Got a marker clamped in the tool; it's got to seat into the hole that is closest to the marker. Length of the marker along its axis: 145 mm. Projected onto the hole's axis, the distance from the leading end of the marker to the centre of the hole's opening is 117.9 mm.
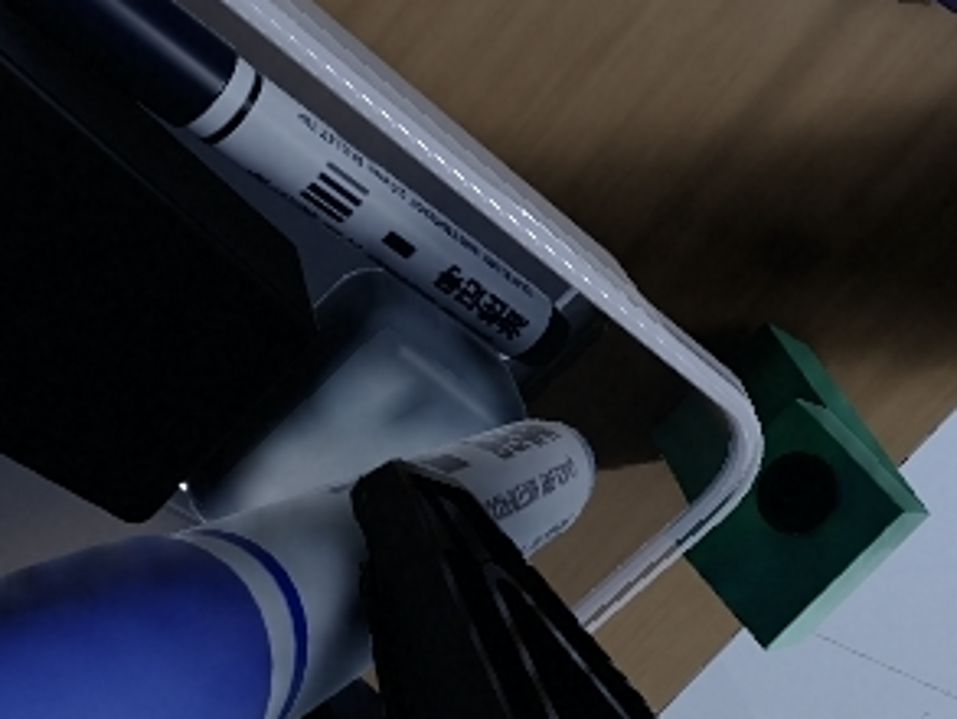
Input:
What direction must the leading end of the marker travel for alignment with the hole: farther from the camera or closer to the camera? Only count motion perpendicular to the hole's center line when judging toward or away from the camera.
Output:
Closer
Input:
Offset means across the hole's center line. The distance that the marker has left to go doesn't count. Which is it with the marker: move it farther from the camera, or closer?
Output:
Move it closer to the camera, 3.0 mm.
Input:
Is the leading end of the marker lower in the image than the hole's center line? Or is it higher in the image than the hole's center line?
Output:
Lower
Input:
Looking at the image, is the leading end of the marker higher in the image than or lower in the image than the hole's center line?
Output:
Lower
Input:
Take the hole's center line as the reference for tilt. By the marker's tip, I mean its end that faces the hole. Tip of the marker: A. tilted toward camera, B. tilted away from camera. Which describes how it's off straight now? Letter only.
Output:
B
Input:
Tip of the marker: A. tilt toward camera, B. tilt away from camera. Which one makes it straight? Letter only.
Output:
A
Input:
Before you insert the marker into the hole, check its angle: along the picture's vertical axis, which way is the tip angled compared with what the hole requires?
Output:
Up
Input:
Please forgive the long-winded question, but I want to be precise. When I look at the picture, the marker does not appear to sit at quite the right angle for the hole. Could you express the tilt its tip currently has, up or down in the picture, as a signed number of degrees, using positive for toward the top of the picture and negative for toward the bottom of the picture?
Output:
+8.7°
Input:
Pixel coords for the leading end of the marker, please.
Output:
(544, 474)
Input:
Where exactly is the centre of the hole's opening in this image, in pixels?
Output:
(795, 492)
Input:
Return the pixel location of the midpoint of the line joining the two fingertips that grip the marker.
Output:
(315, 564)
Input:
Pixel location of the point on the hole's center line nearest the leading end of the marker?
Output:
(565, 463)
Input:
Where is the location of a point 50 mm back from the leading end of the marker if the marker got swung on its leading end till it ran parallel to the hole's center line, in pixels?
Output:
(346, 452)
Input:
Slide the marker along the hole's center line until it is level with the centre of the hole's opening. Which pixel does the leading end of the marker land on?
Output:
(781, 499)
